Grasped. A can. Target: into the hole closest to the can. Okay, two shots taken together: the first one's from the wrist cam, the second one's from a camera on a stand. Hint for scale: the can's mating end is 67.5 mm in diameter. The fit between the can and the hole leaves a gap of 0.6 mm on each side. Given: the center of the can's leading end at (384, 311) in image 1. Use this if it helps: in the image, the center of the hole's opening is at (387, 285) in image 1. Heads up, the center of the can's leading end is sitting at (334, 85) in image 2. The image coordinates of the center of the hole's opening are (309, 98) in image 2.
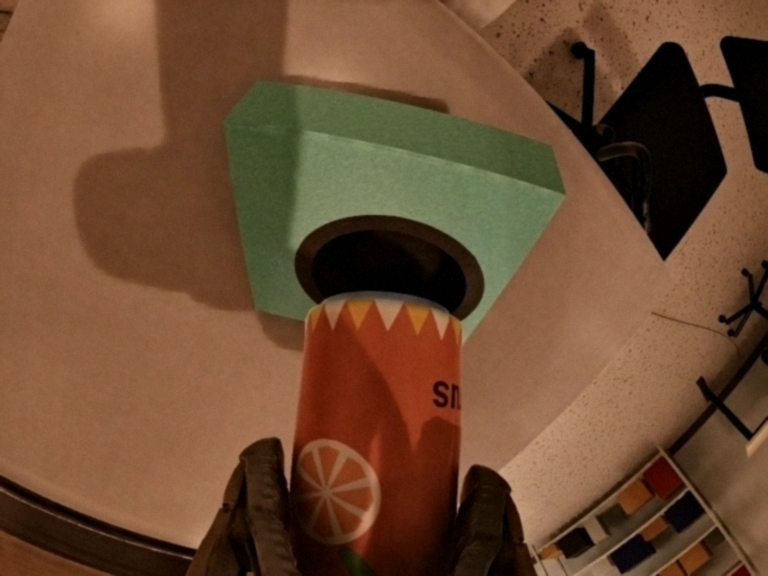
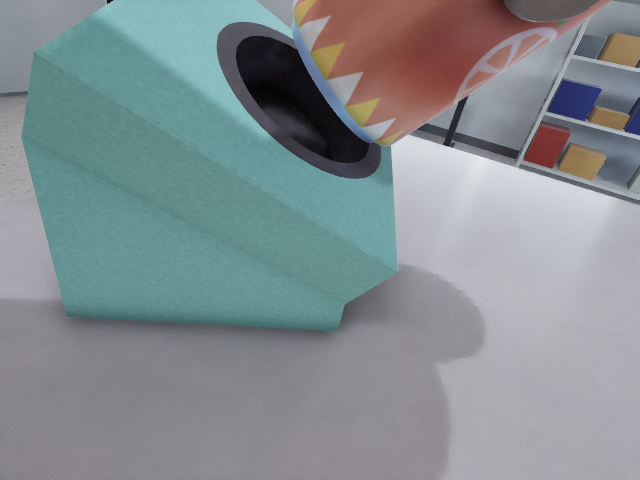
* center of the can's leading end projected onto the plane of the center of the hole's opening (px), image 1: (388, 292)
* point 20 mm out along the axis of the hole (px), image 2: (339, 60)
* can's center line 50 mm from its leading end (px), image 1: (377, 428)
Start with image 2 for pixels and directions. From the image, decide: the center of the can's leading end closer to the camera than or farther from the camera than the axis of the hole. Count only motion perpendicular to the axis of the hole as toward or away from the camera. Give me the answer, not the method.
farther
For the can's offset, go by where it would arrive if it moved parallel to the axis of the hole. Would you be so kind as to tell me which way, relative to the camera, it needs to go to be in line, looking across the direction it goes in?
Toward the camera
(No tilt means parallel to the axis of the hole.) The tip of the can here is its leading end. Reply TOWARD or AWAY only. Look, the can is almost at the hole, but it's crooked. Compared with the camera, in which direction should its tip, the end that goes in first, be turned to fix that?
AWAY
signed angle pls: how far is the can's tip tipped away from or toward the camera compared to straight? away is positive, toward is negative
-10°
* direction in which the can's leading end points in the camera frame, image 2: [-0.78, 0.45, 0.43]
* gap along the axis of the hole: 11 mm
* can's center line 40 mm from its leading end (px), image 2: (420, 18)
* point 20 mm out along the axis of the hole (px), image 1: (380, 324)
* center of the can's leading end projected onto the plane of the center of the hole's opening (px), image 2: (319, 104)
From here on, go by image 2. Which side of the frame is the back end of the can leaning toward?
Right
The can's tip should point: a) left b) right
b
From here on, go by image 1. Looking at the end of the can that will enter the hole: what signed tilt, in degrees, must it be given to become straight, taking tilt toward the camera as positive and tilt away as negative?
-15°
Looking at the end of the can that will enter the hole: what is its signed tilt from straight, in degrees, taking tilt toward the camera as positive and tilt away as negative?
15°
